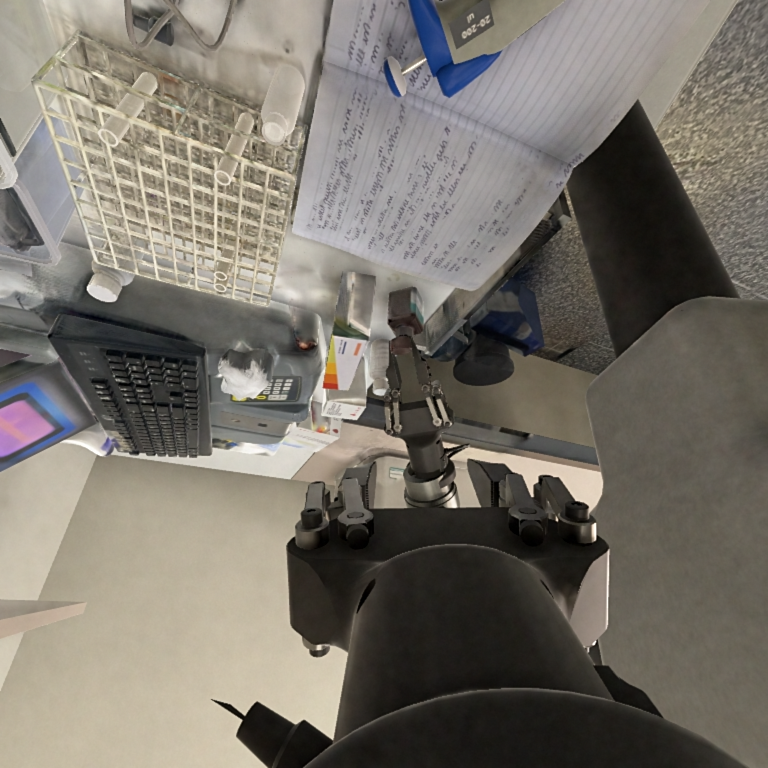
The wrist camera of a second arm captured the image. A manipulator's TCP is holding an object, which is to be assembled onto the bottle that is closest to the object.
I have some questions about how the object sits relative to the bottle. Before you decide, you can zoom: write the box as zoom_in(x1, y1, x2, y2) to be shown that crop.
zoom_in(350, 300, 450, 400)
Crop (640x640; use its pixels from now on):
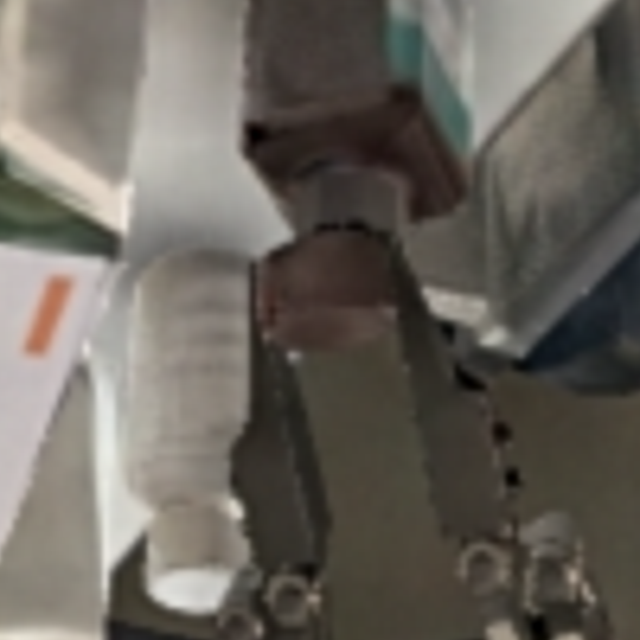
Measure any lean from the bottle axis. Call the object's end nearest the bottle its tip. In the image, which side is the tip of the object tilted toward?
Left
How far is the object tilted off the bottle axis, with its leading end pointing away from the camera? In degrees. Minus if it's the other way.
-13
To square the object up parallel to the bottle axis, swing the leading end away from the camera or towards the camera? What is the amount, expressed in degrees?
away, 13°
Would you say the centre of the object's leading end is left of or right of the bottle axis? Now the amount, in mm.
left, 5 mm
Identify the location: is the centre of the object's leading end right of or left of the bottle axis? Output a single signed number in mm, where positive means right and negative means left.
-5
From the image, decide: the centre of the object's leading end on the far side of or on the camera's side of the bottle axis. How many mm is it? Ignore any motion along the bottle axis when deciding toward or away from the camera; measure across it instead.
camera's side, 4 mm
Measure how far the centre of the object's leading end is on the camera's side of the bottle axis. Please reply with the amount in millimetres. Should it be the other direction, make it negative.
4
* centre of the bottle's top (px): [350, 252]
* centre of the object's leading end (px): [326, 258]
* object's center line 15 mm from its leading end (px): [333, 330]
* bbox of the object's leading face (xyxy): [256, 230, 396, 284]
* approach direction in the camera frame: [0.04, -0.88, 0.47]
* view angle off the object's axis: 69°
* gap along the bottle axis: 4 mm
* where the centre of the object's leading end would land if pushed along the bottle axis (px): [326, 241]
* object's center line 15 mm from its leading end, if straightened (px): [324, 322]
